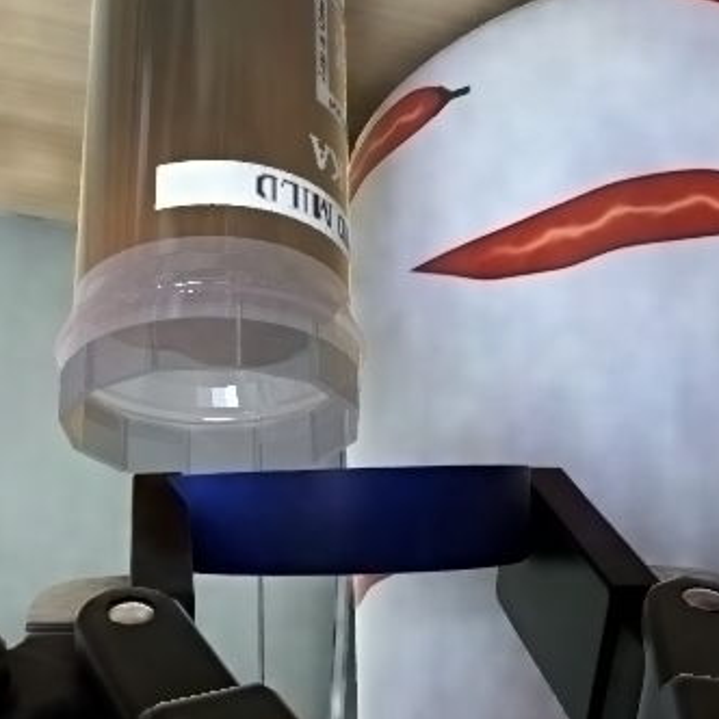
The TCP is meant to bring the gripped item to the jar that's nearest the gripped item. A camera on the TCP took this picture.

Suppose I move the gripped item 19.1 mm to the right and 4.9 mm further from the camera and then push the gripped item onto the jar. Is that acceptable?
Not yet. That move goes the wrong way. Tilt the gripped item's back end 20° nearer to the camera, pivoting on its leading end. Move the gripped item 19.1 mm to the left and 4.9 mm further from the camera. Then push it straight on.
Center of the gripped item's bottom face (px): (343, 471)
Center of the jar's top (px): (209, 430)
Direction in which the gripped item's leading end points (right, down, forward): [-0.03, -1.00, 0.00]
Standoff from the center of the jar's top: 8.7 mm
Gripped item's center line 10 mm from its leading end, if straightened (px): (346, 539)
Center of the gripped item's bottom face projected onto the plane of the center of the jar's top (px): (341, 413)
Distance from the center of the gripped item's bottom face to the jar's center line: 19.7 mm
